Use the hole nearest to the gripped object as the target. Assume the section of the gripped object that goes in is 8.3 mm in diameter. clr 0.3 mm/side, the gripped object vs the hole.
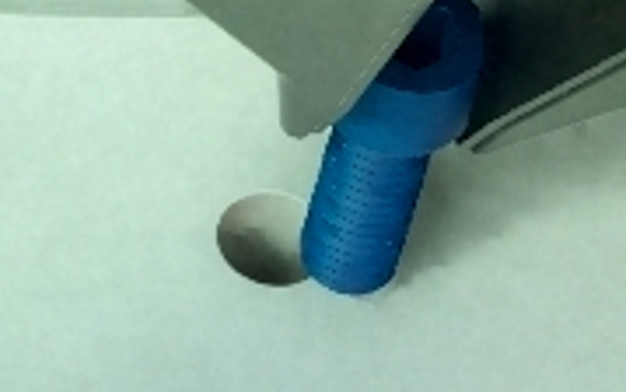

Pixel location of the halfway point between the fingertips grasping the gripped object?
(382, 64)
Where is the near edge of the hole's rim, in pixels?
(262, 282)
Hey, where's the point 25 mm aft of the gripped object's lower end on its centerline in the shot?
(401, 55)
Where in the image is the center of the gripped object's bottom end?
(347, 255)
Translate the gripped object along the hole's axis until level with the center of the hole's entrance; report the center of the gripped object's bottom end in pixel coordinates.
(345, 265)
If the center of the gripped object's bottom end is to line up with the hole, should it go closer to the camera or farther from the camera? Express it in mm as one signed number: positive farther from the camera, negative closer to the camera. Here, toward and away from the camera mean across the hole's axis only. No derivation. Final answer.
0.9
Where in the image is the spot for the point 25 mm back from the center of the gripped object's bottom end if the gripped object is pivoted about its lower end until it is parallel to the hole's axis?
(394, 71)
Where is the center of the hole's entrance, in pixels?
(273, 237)
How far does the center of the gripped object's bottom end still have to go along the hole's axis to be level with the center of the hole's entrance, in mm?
1.4 mm
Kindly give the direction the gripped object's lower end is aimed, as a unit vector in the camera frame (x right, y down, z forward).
[-0.11, 0.66, 0.74]
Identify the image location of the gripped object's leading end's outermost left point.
(297, 242)
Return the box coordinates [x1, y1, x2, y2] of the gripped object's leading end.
[296, 214, 398, 296]
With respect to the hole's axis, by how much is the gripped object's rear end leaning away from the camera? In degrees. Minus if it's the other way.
3.9
